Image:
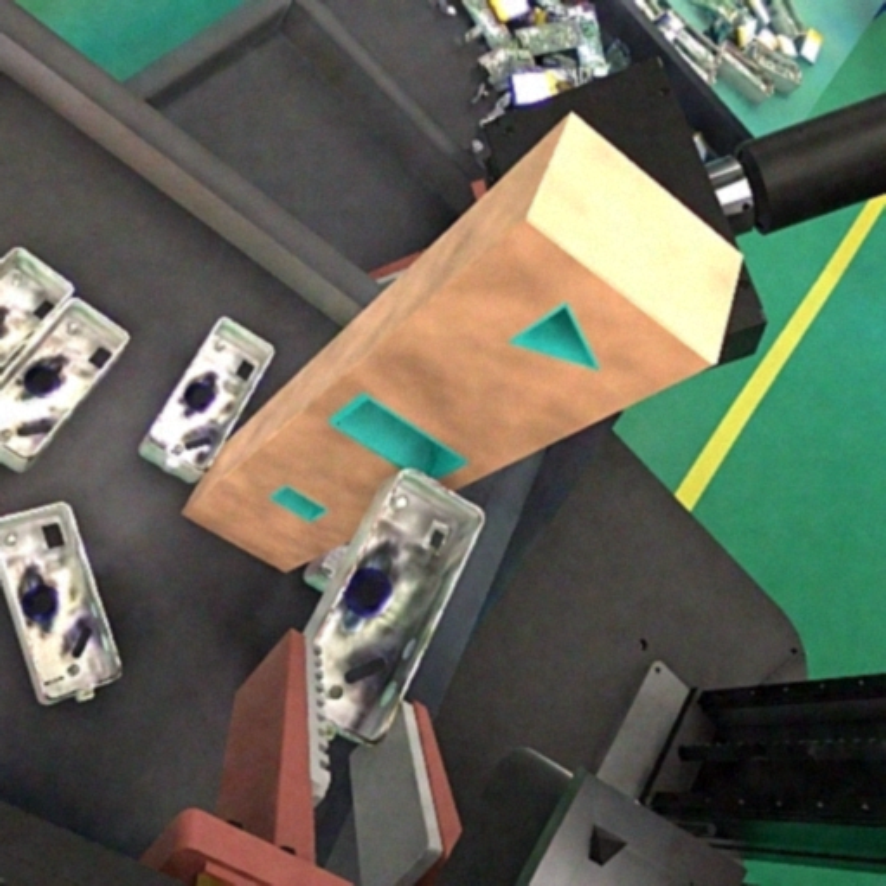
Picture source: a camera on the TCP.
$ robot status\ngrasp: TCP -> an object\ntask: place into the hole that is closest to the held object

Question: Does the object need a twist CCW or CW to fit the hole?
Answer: It needs a 6° twist CW.
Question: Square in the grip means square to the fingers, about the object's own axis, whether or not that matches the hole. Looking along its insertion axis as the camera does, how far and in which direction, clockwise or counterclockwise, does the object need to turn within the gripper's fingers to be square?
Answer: It needs to turn 9° clockwise in the fingers.
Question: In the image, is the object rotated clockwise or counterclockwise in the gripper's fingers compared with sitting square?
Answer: counterclockwise
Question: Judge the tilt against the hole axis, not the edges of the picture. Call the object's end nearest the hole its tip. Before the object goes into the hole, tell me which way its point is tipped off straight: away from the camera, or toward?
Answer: Toward
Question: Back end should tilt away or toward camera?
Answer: toward
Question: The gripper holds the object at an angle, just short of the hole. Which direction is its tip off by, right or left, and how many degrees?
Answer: Right, 4 degrees
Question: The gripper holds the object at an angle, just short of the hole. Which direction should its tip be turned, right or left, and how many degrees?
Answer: Left, 4 degrees
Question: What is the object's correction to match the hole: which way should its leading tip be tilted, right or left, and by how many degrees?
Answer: Left, 4 degrees
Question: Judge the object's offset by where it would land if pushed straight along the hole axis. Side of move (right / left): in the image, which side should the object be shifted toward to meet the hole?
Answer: Left
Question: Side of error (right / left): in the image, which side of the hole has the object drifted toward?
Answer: Right
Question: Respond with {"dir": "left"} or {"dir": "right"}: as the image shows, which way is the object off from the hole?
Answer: {"dir": "right"}
